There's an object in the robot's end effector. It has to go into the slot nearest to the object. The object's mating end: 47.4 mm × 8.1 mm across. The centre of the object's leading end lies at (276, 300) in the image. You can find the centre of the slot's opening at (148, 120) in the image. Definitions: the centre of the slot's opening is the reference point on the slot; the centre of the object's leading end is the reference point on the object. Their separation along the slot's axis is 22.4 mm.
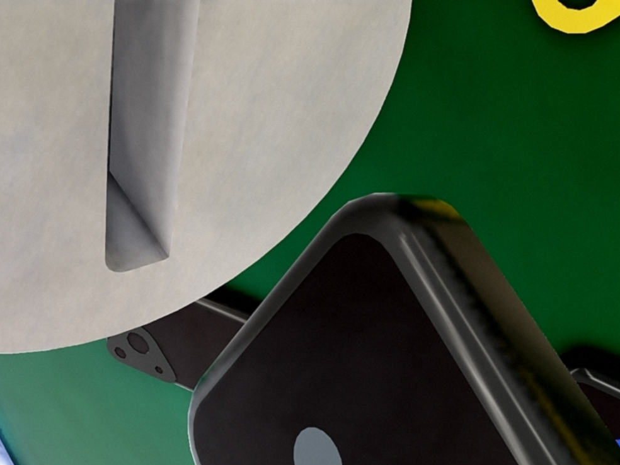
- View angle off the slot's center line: 44.9°
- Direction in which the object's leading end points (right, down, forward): [-0.44, -0.79, 0.43]
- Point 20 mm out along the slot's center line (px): (238, 235)
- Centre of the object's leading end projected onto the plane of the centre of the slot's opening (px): (181, 176)
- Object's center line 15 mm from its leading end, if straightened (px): (355, 404)
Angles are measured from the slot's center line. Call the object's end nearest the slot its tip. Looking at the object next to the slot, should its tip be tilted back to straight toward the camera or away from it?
Its tip should be tilted back away from the camera.
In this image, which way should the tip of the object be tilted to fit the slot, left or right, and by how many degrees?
Left, 9.5 degrees
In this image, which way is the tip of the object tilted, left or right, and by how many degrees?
Right, 9.5 degrees
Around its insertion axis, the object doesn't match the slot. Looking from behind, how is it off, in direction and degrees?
Clockwise by 14.3°
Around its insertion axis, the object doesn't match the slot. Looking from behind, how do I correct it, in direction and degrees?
Counter-clockwise by 14.3°
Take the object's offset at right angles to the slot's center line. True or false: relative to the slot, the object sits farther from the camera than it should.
True
